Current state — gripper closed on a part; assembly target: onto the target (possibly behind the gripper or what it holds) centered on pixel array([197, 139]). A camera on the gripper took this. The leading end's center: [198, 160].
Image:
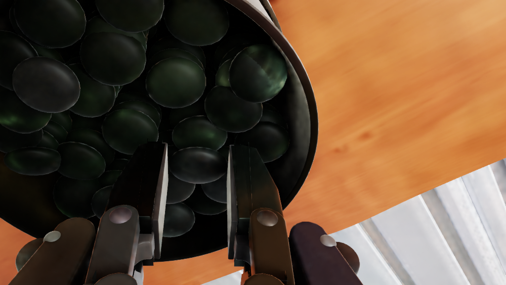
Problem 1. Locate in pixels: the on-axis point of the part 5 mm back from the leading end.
[197, 173]

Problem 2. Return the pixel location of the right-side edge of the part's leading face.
[227, 161]

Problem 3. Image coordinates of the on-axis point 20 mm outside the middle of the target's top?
[196, 176]

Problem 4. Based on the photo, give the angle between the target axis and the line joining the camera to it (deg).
40°

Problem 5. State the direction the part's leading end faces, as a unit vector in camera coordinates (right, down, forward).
[-0.02, -0.84, 0.54]

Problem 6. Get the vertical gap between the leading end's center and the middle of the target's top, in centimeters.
0.98 cm

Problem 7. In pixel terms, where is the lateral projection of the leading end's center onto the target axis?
[196, 156]

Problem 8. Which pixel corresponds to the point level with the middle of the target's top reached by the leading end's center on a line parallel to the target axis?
[198, 143]

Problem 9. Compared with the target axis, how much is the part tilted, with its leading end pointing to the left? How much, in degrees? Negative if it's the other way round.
-1

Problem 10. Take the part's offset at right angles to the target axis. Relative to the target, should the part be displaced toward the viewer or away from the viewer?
Toward the viewer

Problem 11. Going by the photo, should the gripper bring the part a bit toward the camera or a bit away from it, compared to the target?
A bit toward the camera, 2.0 mm.

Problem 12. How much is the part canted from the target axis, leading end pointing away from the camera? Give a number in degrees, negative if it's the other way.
-17

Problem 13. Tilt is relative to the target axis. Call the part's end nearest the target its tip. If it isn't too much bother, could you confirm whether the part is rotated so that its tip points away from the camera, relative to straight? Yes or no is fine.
No

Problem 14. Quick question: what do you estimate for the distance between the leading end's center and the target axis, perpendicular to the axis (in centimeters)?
0.21 cm
